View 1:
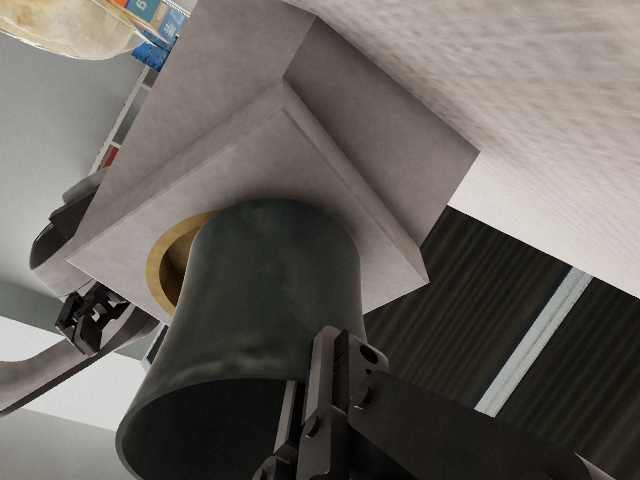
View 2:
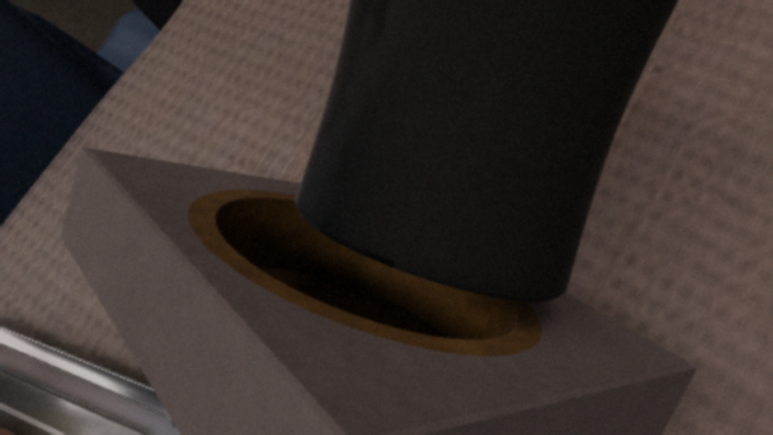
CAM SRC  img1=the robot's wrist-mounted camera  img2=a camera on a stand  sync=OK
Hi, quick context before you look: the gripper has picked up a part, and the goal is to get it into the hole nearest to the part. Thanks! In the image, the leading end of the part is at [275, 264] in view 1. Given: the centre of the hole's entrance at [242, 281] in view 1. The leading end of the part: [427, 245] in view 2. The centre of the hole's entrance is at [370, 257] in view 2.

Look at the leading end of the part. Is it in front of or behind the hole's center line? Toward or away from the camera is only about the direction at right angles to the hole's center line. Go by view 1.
In front
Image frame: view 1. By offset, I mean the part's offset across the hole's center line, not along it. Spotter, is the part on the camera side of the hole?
Yes
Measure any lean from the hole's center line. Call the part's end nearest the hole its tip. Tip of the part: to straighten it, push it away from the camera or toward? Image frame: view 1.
Toward
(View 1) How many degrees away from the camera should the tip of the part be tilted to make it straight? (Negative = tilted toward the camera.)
-2°
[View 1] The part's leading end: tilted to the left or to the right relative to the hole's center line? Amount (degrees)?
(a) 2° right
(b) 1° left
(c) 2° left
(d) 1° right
a
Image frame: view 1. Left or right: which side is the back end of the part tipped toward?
Left
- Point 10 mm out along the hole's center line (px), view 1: [241, 296]
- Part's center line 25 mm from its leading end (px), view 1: [273, 302]
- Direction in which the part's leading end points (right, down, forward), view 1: [-0.03, -0.64, 0.77]
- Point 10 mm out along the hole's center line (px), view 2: [383, 222]
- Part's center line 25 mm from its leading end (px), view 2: [454, 163]
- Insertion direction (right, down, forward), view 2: [-0.34, 0.92, 0.22]
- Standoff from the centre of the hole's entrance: 4 mm
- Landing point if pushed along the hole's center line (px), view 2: [423, 257]
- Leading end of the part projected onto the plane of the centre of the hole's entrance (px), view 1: [275, 258]
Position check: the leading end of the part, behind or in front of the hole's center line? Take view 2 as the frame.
Behind
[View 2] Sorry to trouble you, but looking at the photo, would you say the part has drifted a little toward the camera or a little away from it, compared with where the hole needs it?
away
